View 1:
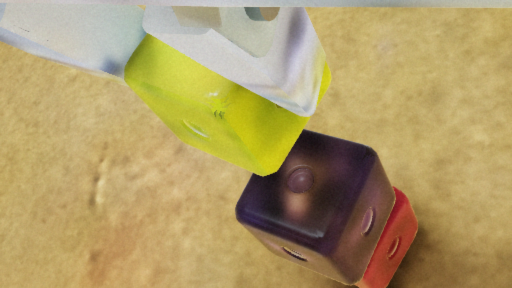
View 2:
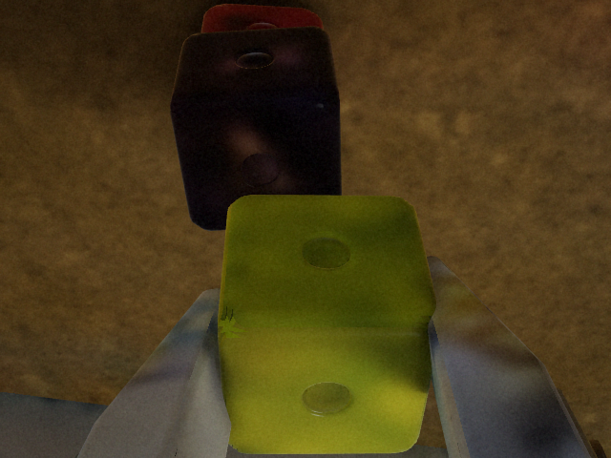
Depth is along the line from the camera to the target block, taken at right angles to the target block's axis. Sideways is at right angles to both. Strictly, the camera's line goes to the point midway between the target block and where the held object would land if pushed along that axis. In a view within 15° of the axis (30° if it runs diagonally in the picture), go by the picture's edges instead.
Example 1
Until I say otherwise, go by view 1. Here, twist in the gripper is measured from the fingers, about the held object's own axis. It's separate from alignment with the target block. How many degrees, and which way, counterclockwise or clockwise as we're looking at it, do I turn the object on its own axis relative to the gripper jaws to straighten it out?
12 degrees counterclockwise
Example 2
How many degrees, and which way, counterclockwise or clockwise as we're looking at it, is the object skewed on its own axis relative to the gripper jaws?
12 degrees clockwise
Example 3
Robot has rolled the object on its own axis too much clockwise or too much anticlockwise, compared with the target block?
clockwise
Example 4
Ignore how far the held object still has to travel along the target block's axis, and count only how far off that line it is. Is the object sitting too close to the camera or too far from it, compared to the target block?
Too far
